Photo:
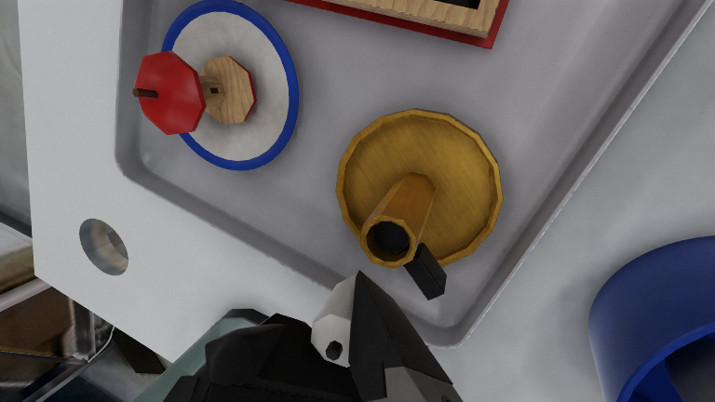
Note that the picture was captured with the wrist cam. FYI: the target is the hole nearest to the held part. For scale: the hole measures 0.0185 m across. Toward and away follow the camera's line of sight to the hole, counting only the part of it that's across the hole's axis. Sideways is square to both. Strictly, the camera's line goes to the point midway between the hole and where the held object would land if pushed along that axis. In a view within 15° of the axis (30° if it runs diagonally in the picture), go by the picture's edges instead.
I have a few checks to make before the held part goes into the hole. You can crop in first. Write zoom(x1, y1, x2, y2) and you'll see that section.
zoom(260, 140, 480, 360)
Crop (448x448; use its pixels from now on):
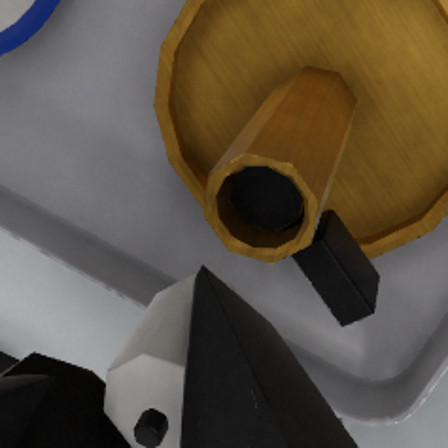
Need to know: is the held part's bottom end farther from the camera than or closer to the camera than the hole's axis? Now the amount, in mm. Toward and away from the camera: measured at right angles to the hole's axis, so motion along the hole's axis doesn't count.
2 mm farther
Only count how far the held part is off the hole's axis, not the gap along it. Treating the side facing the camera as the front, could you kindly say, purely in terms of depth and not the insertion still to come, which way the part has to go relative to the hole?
Toward the front
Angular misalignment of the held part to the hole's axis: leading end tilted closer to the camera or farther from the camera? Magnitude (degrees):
1 degree farther
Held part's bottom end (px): (207, 314)
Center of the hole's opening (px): (258, 210)
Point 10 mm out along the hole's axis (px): (246, 233)
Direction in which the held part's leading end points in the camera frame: [0.29, -0.32, 0.90]
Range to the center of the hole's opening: 14.2 cm
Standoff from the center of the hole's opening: 34 mm
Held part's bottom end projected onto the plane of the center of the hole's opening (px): (257, 219)
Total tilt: 1 degree
